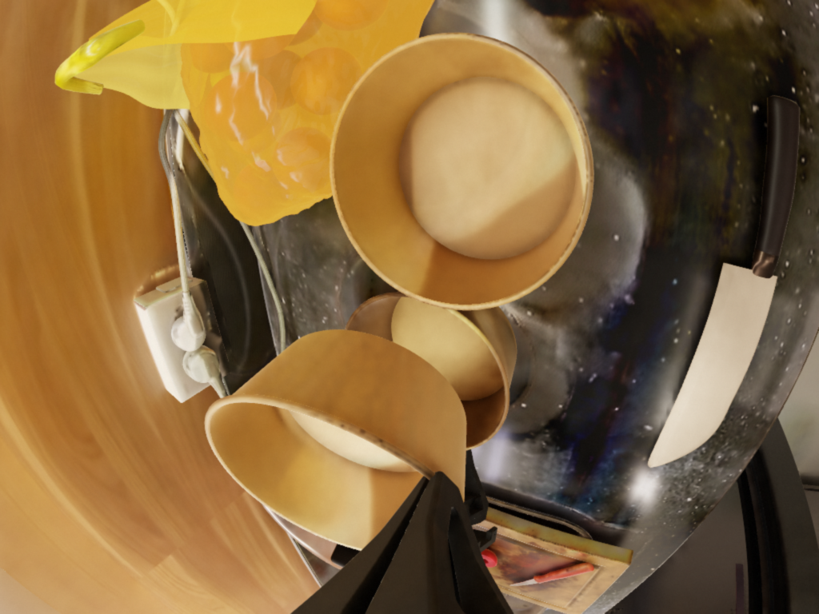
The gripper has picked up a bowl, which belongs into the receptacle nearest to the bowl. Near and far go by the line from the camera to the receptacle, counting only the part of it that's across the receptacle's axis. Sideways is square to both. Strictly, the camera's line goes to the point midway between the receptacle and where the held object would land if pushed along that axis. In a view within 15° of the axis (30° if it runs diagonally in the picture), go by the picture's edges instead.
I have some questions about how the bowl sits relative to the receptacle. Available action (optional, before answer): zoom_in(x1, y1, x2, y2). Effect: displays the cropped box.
zoom_in(180, 100, 600, 520)
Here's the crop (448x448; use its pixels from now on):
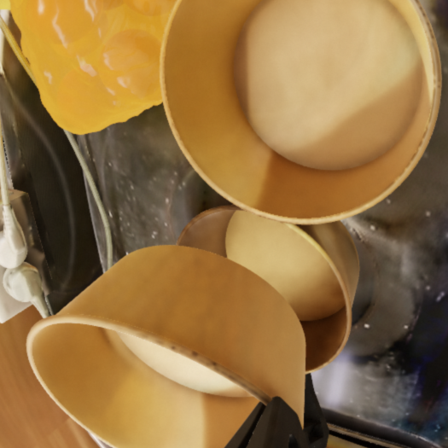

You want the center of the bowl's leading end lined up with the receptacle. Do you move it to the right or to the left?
right

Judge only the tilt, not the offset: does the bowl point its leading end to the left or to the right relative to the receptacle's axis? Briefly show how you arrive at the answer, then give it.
Leading end at (199, 332)
50 mm back along its center line: (164, 404)
If it were straight, that would be at (141, 390)
The difference has a component of 27.1 px to the right
At about 2.07 px/mm, that's 27.1 / 2.07 = 13.1 mm
Its back end leans asin(13.1 / 50) = 15° that way, so its leading end points to the left
Final answer: left

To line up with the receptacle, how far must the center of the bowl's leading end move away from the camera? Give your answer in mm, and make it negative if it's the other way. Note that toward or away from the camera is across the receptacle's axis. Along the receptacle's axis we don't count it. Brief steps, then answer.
Leading end at (199, 332), receptacle at (252, 301)
Gap along the axis ≈ 60.9 mm
Pushed straight in, it lands at (251, 279)
Its miss has a component of 15.6 px nearer to the camera
Scale that way ≈ 1.03 px/mm
Offset = 15.6 / 1.03 = 15.1 mm
Final answer: +15.1
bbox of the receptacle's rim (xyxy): [175, 210, 345, 373]
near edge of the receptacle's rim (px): (308, 241)
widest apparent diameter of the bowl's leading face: 212 px
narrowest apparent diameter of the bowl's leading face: 130 px
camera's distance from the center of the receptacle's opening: 26.7 cm
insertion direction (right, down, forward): [0.49, -0.38, 0.78]
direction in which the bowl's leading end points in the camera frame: [0.26, -0.51, 0.82]
